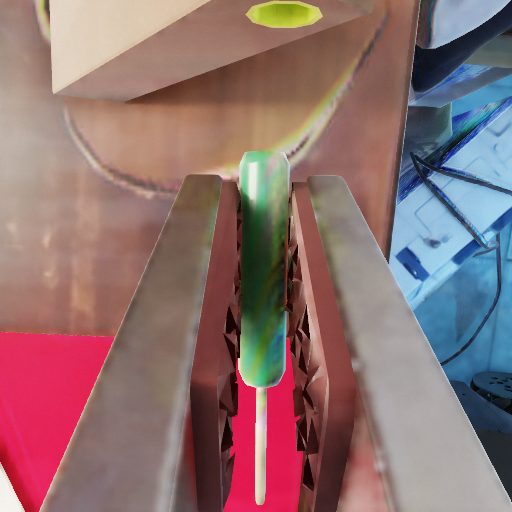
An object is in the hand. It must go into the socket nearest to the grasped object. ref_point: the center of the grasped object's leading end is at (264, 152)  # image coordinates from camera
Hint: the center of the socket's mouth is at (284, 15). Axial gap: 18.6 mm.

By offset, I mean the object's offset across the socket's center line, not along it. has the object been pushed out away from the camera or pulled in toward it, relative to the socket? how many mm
pulled in toward the camera, 2.2 mm

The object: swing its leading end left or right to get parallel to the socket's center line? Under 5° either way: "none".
none

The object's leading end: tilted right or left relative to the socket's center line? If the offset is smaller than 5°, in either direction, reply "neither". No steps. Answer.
neither

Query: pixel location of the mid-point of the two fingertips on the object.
(263, 230)

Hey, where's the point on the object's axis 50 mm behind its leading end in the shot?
(260, 484)

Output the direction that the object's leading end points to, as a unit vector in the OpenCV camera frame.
[0.01, -0.99, -0.14]

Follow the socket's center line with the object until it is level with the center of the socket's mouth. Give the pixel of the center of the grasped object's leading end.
(268, 9)
